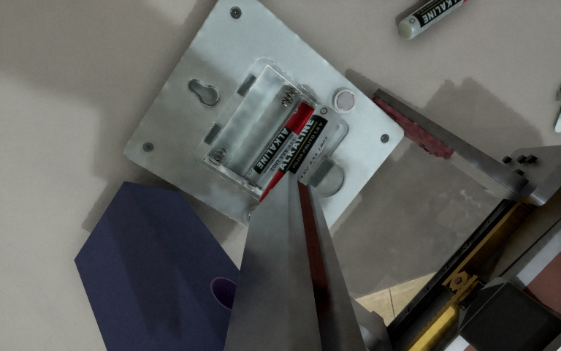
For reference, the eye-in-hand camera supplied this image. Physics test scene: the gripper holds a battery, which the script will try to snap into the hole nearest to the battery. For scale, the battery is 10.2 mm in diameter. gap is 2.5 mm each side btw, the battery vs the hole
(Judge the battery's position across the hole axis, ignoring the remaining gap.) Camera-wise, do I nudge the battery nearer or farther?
nearer
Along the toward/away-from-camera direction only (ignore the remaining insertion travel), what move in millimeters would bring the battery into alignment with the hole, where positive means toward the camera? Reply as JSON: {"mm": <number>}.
{"mm": 4}
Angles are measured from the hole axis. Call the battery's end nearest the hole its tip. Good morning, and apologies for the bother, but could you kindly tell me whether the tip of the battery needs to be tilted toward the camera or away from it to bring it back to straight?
Away
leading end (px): (267, 210)
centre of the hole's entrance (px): (229, 293)
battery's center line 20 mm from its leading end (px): (295, 165)
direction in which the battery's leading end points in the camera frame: [-0.53, 0.84, -0.08]
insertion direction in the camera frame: [-0.59, 0.80, 0.15]
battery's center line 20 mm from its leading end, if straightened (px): (299, 167)
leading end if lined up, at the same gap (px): (281, 225)
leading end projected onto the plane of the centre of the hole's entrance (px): (218, 276)
